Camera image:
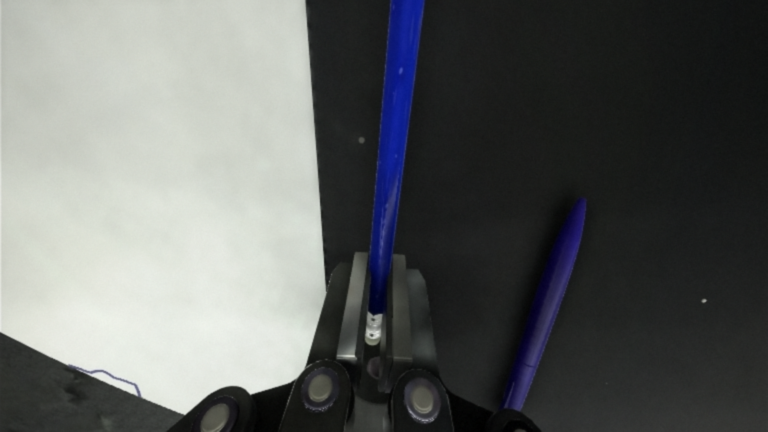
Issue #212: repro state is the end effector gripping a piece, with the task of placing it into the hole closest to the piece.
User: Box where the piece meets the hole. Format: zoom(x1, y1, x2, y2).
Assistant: zoom(300, 260, 450, 410)
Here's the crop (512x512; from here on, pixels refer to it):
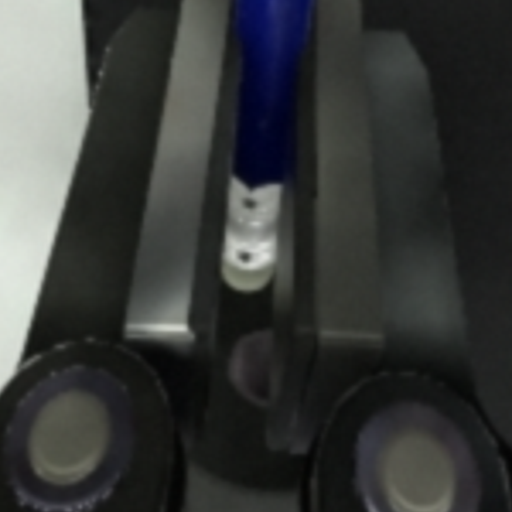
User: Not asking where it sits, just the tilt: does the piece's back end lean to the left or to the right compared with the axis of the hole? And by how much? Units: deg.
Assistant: right, 1.4°
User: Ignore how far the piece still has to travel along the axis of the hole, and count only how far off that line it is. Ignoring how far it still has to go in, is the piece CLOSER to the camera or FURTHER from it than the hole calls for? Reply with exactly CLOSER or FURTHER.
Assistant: FURTHER
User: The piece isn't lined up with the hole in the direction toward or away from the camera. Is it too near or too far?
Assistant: Too far
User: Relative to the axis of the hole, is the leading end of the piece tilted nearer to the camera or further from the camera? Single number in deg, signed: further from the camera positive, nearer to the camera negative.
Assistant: +6.0
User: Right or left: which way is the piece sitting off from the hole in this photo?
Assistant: left
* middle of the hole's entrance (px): (271, 366)
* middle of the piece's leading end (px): (246, 277)
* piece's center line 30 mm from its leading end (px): (268, 65)
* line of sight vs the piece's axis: 38.2°
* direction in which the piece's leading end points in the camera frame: [-0.09, 0.91, 0.41]
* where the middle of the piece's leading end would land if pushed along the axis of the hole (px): (241, 337)
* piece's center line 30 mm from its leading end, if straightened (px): (263, 46)
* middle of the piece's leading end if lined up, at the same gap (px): (276, 305)
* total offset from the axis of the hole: 0.49 cm
